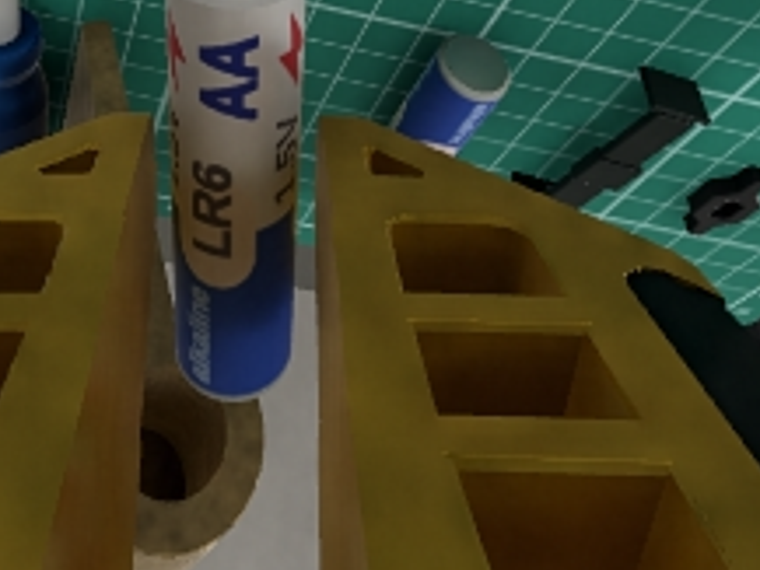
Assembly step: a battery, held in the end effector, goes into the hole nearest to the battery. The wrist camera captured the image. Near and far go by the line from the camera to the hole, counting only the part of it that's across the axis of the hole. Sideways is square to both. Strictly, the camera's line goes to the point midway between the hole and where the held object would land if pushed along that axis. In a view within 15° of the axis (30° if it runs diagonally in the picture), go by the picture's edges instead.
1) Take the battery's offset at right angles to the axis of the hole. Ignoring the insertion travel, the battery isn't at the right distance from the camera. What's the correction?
Bring it closer to the camera.
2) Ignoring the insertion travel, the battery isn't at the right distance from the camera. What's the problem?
It's too far from the camera.
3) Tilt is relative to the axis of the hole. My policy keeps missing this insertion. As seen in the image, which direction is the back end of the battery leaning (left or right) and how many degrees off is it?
Left, 21 degrees
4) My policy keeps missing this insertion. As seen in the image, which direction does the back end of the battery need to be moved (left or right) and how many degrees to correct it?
Right, 21 degrees
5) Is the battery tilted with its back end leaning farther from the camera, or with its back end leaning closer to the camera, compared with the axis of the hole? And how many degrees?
farther, 11 degrees
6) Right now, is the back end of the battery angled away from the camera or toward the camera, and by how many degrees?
Away from the camera, 11 degrees
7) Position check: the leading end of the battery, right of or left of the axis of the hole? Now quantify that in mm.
right, 1.3 mm
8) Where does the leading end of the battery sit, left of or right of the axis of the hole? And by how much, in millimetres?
right, 1.3 mm
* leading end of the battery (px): (233, 350)
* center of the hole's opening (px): (171, 430)
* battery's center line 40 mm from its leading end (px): (235, 47)
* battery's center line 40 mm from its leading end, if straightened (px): (340, 182)
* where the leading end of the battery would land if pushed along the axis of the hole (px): (183, 429)
